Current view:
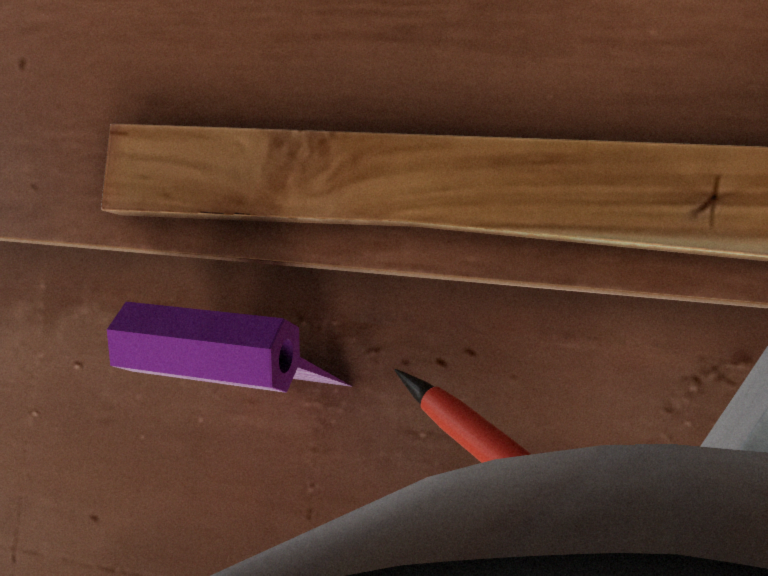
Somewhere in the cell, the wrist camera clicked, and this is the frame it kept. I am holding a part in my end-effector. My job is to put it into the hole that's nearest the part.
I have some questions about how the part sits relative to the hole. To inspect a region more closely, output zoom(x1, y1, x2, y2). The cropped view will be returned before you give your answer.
zoom(250, 250, 550, 550)
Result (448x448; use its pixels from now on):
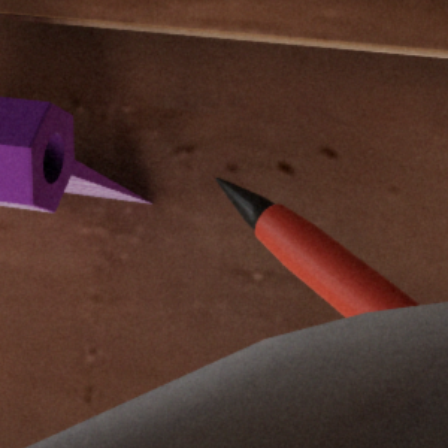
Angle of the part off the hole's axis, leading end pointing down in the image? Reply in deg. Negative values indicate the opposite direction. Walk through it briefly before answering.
Leading end at [216, 178]
30 mm back along its center line: [337, 274]
If it were straight, that would be at [380, 198]
The difference has a component of 79.0 px down in the image
At about 5.9 px/mm, that's 79.0 / 5.9 = 13.4 mm
Its rear end leans asin(13.4 / 30) = 27° that way, so its leading end points up in the image
=> -27
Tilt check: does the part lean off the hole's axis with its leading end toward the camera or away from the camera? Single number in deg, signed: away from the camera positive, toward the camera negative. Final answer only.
21
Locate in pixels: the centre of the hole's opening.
[54, 158]
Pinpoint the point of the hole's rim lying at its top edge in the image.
[57, 133]
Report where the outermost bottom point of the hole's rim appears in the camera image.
[50, 184]
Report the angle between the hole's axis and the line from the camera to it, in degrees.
67 deg
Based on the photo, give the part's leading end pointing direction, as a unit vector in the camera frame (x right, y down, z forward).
[-0.66, -0.47, 0.59]
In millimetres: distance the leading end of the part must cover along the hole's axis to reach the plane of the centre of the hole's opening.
31.7 mm
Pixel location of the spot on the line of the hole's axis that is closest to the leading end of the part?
[214, 178]
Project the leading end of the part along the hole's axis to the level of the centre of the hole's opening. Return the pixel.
[57, 159]
